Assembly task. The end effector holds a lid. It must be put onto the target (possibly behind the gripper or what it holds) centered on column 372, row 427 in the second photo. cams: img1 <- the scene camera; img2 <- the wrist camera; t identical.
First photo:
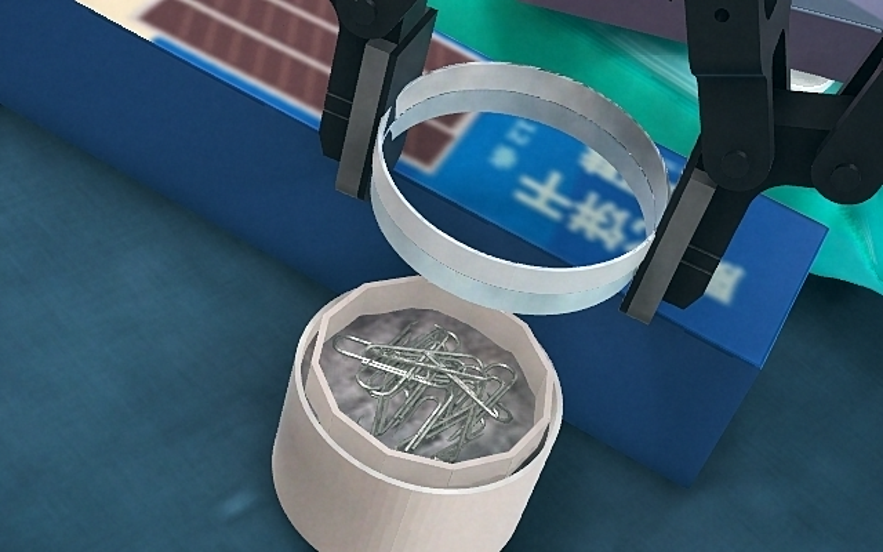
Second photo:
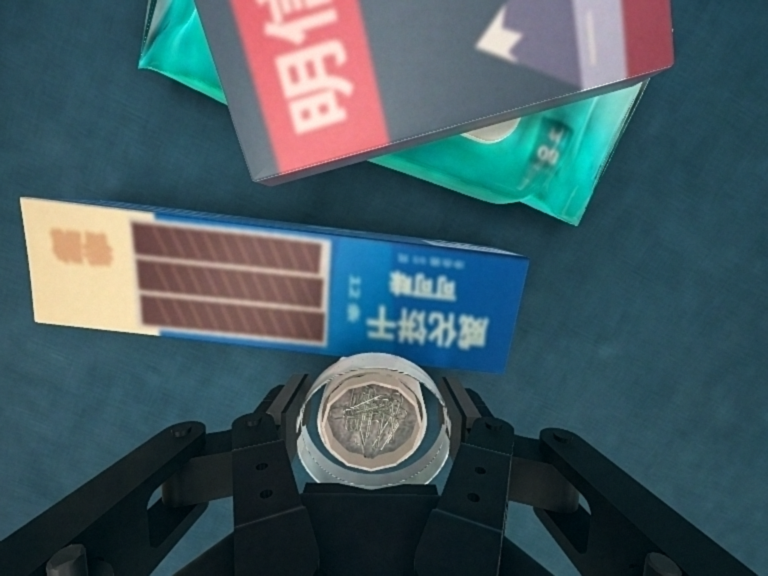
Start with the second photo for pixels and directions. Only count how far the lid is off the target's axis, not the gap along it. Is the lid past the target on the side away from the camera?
No
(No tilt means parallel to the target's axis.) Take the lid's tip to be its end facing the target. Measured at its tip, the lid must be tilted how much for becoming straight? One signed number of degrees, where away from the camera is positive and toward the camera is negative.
+2°
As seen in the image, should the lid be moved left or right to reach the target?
Left
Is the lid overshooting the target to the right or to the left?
right
